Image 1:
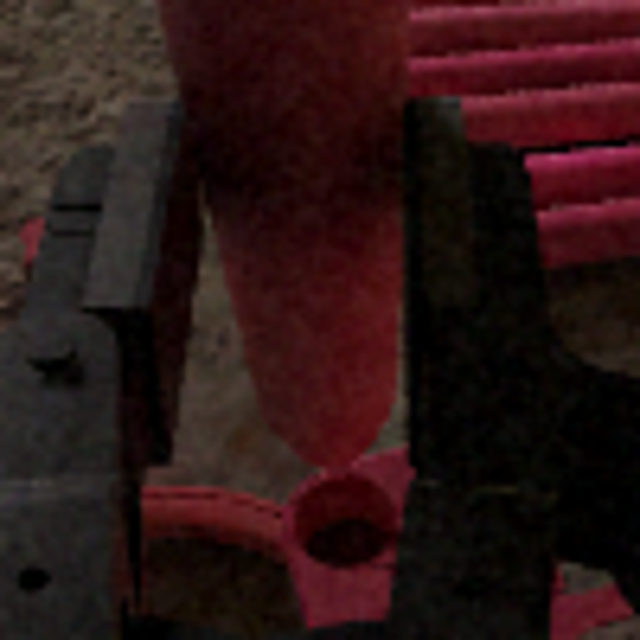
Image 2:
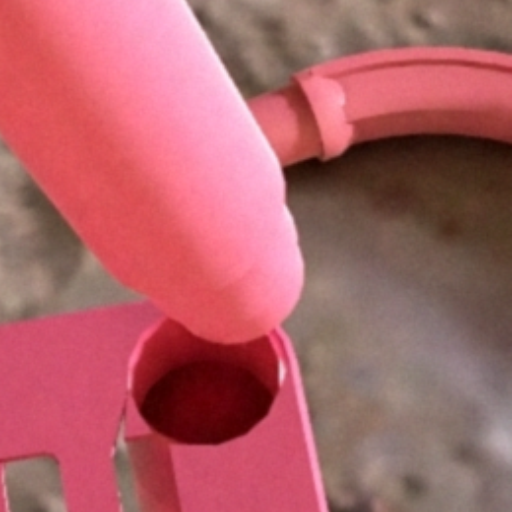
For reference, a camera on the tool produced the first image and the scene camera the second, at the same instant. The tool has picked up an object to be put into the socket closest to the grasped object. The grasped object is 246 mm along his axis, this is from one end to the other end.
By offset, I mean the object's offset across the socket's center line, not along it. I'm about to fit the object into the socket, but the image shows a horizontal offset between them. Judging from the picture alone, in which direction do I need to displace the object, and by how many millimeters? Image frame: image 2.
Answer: Left, 5 mm.

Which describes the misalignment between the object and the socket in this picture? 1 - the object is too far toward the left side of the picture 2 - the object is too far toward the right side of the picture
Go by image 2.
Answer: 2

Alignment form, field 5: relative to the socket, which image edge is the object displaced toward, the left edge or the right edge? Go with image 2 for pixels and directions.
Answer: Right edge

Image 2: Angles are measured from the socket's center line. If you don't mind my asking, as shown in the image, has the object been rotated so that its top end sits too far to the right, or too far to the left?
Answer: Its top end sits 13° too far to the left.

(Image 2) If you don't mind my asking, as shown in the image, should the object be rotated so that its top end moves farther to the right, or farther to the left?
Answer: Its top end should move 13° farther to the right.
